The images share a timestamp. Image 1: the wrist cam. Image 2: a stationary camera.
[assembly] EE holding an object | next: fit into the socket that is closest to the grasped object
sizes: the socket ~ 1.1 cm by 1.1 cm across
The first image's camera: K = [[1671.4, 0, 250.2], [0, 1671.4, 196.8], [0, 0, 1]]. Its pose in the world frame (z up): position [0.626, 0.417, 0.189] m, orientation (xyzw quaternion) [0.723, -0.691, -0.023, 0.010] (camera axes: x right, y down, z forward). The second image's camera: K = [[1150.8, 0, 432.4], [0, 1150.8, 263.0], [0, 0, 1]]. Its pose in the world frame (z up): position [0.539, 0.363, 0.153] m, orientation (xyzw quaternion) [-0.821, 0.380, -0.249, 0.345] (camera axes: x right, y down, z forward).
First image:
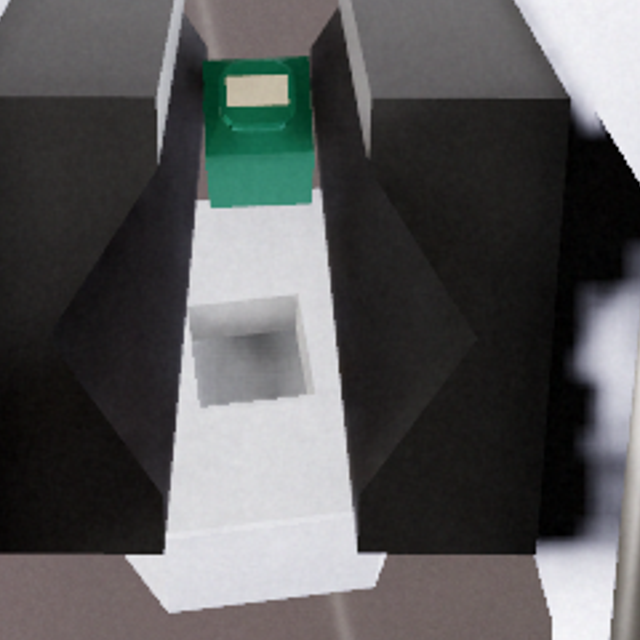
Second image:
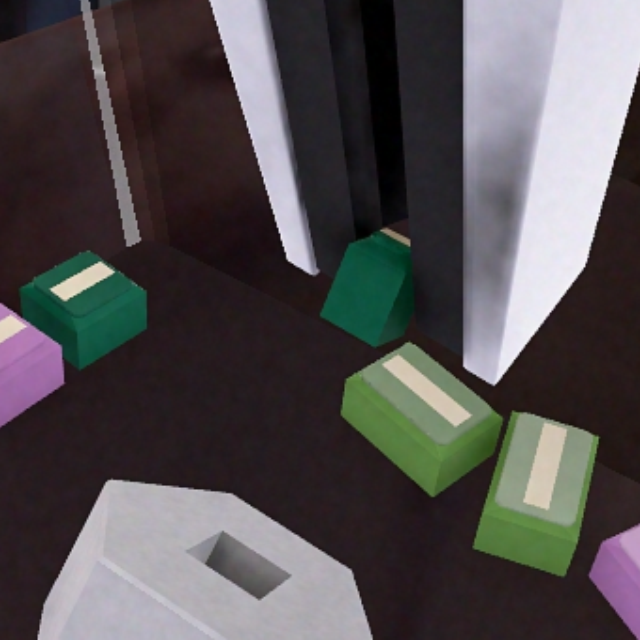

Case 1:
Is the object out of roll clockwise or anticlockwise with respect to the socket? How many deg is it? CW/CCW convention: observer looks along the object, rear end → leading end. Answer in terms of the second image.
5° clockwise
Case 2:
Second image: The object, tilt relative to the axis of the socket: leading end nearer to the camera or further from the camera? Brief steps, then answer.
If it were straight, the object would be seen about 79° from end-on
It's seen about 70° from end-on
Its rear end leans 79 - 70 = 9° nearer to the camera, so its leading end points further from the camera
=> further
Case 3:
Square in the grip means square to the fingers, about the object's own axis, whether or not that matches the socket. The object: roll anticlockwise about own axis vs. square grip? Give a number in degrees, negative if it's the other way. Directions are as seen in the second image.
3
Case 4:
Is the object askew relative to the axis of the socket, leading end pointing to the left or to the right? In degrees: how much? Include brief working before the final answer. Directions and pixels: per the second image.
Leading end at (362, 326)
10 mm back along its center line: (393, 251)
If it were straight, that would be at (400, 252)
The difference has a component of 7.1 px to the left
At about 8.5 px/mm, that's 7.1 / 8.5 = 0.8 mm
Its rear end leans asin(0.8 / 10) = 5° that way, so its leading end points to the right
=> 5° right
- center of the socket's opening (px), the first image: (250, 349)
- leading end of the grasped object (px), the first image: (258, 160)
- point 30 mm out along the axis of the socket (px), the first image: (254, 172)
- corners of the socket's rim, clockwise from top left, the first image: (186, 306), (298, 293), (315, 394), (199, 407)
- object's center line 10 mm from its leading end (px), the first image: (257, 102)
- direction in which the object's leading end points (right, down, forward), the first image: [0.01, 0.40, 0.92]
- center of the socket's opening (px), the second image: (240, 563)
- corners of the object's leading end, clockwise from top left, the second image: (319, 315), (350, 306), (403, 335), (375, 347)
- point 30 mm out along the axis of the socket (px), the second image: (350, 354)
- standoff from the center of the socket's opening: 34.1 mm
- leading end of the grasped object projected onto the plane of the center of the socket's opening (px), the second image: (235, 567)
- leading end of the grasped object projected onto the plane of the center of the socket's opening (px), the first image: (253, 365)
